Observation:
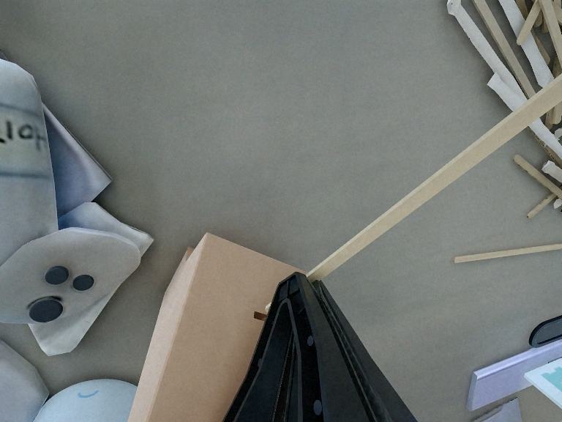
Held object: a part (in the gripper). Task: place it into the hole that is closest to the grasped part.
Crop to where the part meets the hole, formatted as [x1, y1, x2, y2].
[210, 270, 310, 370]
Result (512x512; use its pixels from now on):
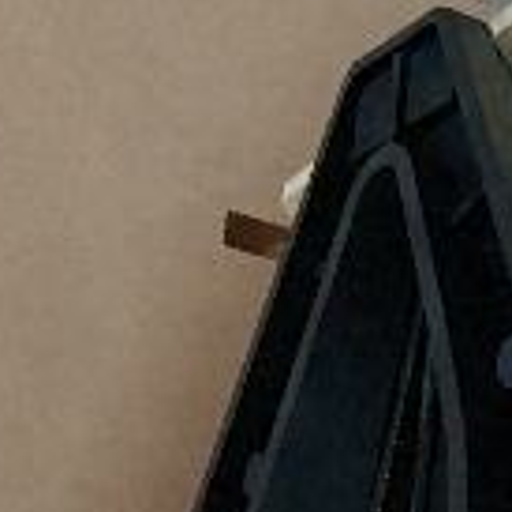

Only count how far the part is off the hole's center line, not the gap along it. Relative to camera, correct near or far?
Far
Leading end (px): [296, 212]
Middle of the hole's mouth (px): [260, 237]
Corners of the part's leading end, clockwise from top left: [274, 197], [318, 213], [318, 228], [274, 212]
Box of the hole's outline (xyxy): [222, 209, 296, 266]
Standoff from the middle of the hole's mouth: 11.1 mm
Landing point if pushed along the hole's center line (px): [236, 251]
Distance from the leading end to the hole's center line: 3.0 mm
